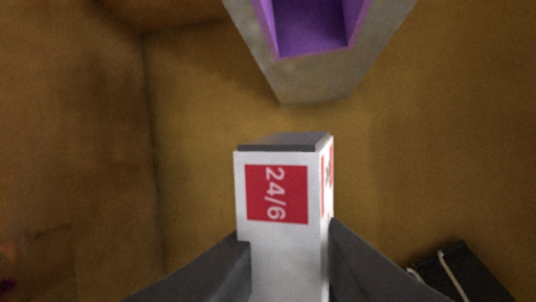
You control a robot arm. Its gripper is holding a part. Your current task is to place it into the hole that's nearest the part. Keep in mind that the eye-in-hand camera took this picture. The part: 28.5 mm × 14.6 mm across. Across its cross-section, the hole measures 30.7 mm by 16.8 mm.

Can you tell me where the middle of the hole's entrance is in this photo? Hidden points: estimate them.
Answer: (313, 25)
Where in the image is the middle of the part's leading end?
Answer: (292, 136)
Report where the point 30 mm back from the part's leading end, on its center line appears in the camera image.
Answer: (295, 272)
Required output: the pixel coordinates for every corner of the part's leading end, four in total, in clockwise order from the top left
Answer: (232, 144), (275, 131), (333, 131), (320, 144)
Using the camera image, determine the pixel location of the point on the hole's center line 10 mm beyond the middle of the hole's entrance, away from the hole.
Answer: (320, 76)
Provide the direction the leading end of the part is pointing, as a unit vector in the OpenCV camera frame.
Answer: [-0.03, -0.99, -0.13]
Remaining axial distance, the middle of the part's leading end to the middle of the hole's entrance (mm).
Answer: 20.6 mm
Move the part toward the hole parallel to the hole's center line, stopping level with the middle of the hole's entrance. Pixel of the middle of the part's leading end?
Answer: (280, 38)
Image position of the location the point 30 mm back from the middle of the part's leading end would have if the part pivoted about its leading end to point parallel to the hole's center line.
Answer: (310, 282)
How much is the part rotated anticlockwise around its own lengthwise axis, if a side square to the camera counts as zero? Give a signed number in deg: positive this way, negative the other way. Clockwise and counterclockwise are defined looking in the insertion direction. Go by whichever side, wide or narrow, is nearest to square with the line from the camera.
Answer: 11.6
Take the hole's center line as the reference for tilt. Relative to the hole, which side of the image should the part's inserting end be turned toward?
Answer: Left
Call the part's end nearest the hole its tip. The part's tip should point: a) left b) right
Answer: a
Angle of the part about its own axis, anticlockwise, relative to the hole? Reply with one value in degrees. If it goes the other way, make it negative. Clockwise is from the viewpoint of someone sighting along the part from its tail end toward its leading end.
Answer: 8.8
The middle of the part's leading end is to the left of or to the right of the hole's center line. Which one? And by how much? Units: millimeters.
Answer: left, 6.9 mm
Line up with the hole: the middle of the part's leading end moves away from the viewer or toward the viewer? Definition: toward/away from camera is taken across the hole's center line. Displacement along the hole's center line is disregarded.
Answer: toward
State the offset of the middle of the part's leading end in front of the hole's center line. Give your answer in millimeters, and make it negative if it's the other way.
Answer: -3.5
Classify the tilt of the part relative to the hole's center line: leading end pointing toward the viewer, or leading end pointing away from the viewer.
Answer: toward
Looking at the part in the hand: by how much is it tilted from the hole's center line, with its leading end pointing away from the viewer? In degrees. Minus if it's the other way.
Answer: -8.3
